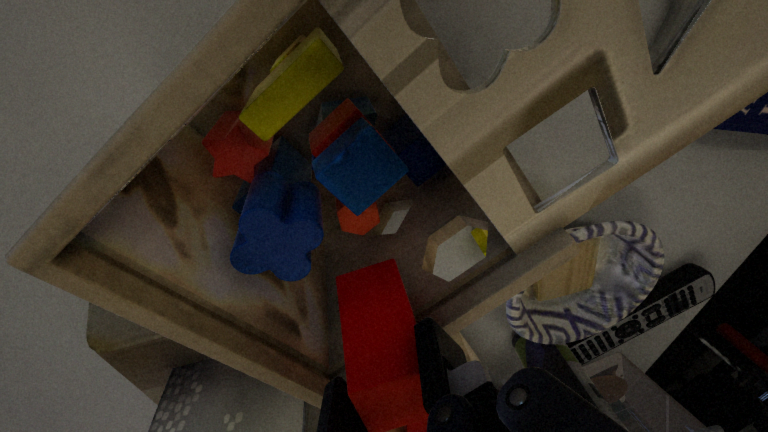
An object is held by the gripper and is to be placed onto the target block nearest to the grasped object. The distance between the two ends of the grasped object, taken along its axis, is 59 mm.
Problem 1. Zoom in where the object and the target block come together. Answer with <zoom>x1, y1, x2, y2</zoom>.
<zoom>260, 122, 570, 432</zoom>
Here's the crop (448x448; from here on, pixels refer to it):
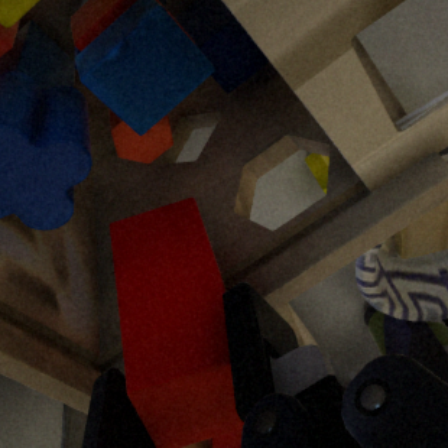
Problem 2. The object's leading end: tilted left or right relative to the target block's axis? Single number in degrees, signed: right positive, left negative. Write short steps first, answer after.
Leading end at (162, 239)
50 mm back along its center line: (191, 376)
If it were straight, that would be at (189, 378)
The difference has a component of 2.2 px right
At about 3.96 px/mm, that's 2.2 / 3.96 = 0.6 mm
Its back end leans asin(0.6 / 50) = 1° that way, so its leading end points left
Answer: -1
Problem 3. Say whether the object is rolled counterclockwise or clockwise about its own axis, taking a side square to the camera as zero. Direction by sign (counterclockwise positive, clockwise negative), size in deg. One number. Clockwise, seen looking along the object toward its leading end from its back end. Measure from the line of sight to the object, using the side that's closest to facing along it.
6
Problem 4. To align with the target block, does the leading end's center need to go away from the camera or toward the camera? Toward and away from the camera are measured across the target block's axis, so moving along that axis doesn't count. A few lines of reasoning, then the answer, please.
Leading end at (162, 239), target block at (143, 138)
Gap along the axis ≈ 52.0 mm
Pushed straight on, it lands at (145, 153)
Its miss has a component of 15.6 px away from the camera
Scale that way ≈ 1.99 px/mm
Offset = 15.6 / 1.99 = 7.8 mm
Answer: toward
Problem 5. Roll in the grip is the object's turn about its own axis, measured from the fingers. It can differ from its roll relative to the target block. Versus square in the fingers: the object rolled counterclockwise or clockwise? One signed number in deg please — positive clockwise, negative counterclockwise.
25
